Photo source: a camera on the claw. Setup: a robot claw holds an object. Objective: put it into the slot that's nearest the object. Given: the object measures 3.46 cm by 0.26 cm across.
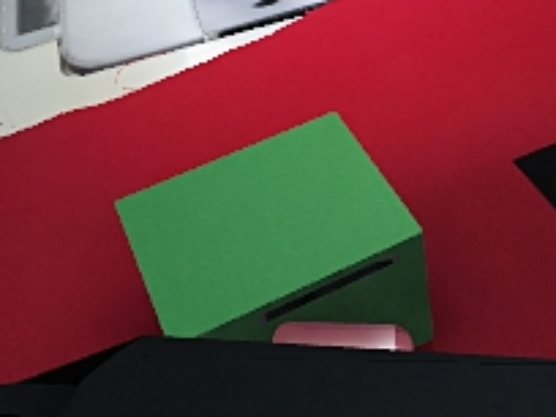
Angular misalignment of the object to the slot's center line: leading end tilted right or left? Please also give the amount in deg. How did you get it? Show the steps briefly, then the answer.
Leading end at (343, 326)
10 mm back along its center line: (343, 359)
If it were straight, that would be at (361, 356)
The difference has a component of 16.9 px left
At about 4.12 px/mm, that's 16.9 / 4.12 = 4.1 mm
Its back end leans asin(4.1 / 10) = 24° that way, so its leading end points right
Answer: Right, 24°
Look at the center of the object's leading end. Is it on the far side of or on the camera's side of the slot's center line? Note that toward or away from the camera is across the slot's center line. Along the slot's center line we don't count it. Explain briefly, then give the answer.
Leading end at (343, 326), slot at (330, 287)
Gap along the axis ≈ 7.6 mm
Pushed straight in, it lands at (331, 304)
Its miss has a component of 15.2 px away from the camera
Scale that way ≈ 2.29 px/mm
Offset = 15.2 / 2.29 = 6.6 mm
Answer: Far side
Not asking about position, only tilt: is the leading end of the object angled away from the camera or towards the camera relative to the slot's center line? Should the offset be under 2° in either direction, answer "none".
Away
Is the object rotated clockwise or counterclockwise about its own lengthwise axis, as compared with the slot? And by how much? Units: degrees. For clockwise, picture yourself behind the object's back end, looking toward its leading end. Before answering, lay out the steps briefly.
Across its leading end, its midline runs from (281, 324) to (406, 328)
Matched to the slot, that would run from (282, 331) to (406, 321)
So it's rolled about 11° clockwise
Answer: Clockwise, 11°
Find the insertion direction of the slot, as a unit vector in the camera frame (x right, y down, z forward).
[-0.44, -0.62, 0.64]
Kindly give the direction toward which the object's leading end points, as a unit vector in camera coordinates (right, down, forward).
[-0.01, -0.69, 0.73]
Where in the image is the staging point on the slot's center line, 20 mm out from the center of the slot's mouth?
(365, 346)
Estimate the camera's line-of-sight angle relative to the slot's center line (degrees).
54°
